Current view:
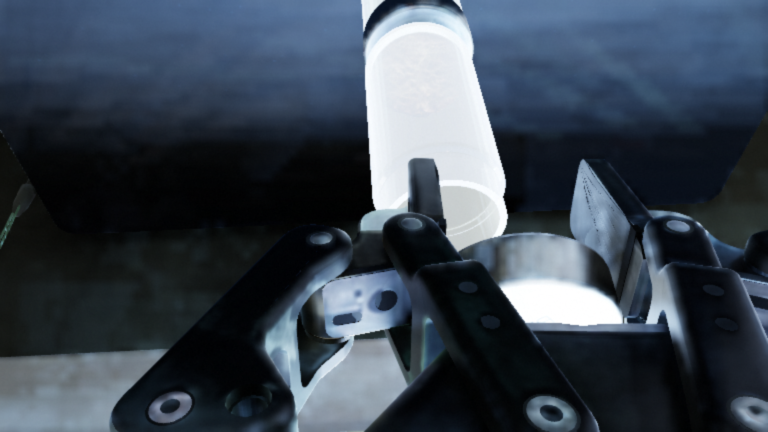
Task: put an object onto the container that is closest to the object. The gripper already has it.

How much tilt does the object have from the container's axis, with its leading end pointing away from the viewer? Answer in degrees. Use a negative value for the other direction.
0
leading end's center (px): [517, 289]
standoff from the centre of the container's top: 36 mm
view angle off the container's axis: 48 degrees
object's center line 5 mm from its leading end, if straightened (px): [521, 306]
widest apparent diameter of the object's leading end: 182 px
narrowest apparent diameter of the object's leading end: 103 px
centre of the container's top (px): [444, 225]
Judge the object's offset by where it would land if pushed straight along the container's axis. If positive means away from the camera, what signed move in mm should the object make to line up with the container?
+12 mm
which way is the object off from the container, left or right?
right
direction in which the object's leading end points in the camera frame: [0.02, -0.74, 0.67]
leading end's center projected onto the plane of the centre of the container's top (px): [492, 187]
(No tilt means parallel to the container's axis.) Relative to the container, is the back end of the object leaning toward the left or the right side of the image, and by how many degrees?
Toward the left side, 4 degrees
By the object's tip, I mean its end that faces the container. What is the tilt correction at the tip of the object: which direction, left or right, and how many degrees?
Left, 4°
